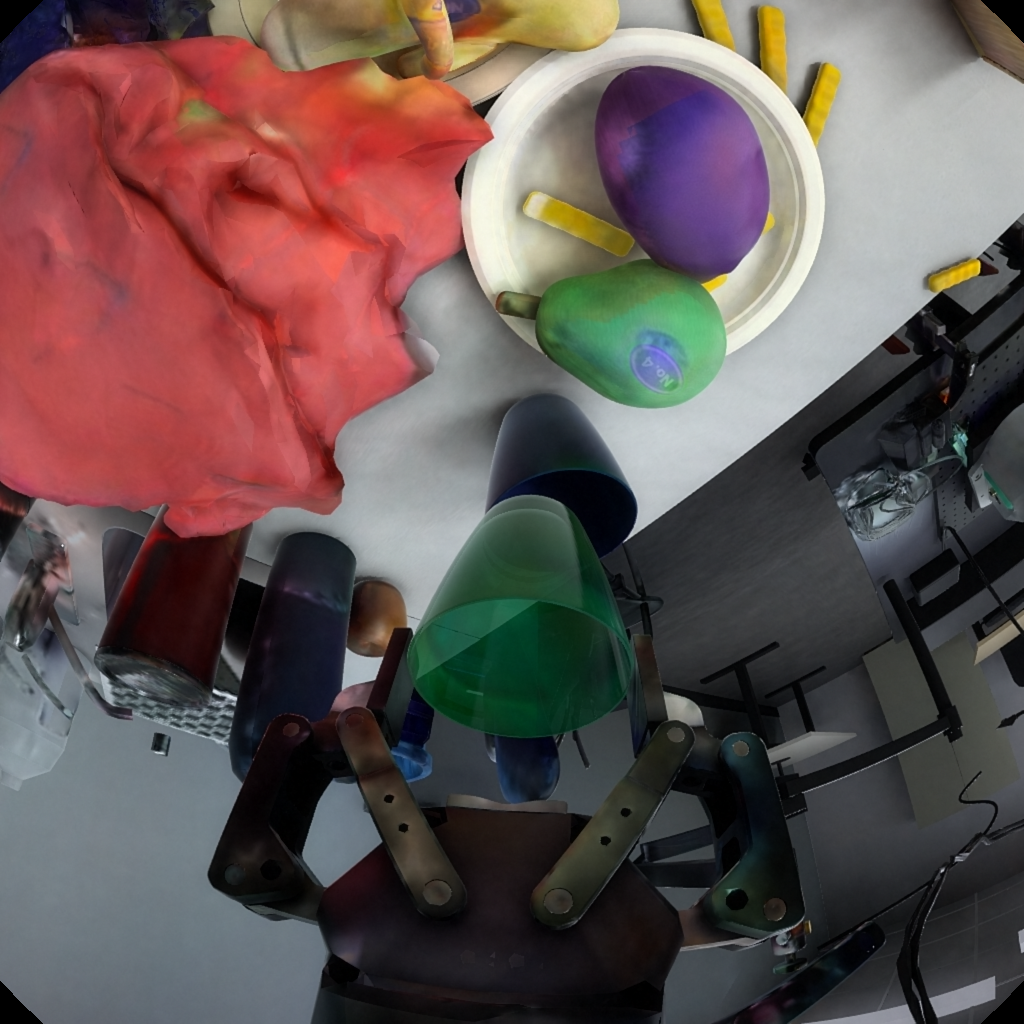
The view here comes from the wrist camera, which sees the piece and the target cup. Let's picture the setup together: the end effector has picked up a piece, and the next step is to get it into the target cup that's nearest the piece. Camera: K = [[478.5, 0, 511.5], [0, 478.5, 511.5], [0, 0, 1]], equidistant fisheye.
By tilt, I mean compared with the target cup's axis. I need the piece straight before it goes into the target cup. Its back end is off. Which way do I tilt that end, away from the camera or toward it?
Away from the camera.
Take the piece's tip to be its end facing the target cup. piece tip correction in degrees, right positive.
-5
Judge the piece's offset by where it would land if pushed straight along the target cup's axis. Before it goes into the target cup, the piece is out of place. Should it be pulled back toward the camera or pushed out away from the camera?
Pushed out
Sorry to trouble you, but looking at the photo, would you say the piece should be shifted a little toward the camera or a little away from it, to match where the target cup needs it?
away
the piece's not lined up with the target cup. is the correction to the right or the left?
to the right
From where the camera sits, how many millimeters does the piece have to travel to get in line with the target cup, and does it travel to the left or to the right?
16.2 mm, to the right
